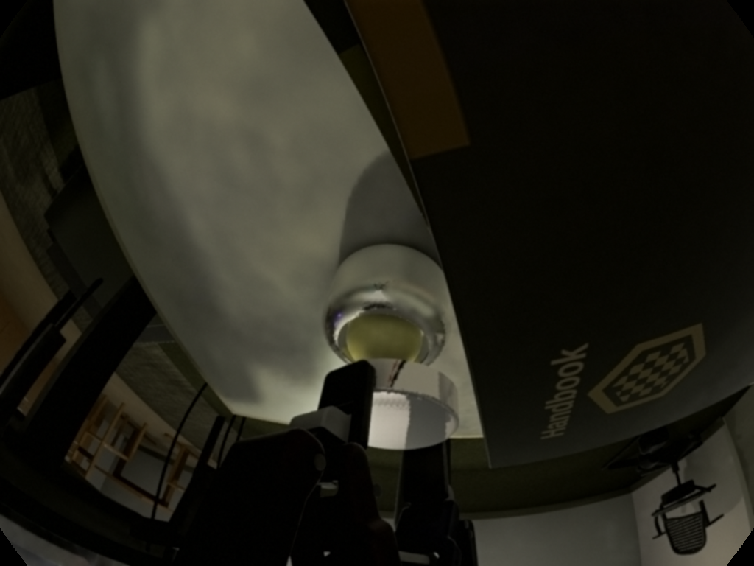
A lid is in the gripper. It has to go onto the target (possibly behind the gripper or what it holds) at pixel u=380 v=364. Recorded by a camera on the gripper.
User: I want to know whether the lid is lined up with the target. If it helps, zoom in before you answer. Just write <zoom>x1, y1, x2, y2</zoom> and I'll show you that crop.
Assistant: <zoom>330, 290, 530, 490</zoom>
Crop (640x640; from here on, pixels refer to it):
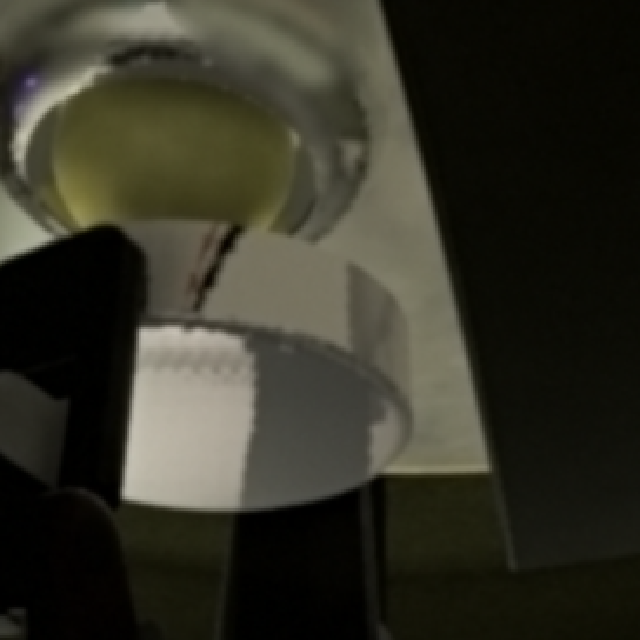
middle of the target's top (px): (161, 240)
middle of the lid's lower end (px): (197, 346)
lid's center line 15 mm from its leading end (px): (187, 434)
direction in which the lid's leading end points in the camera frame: [0.12, -0.62, 0.78]
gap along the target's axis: 19.1 mm
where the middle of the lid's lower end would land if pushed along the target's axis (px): (208, 246)
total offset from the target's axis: 7.8 mm
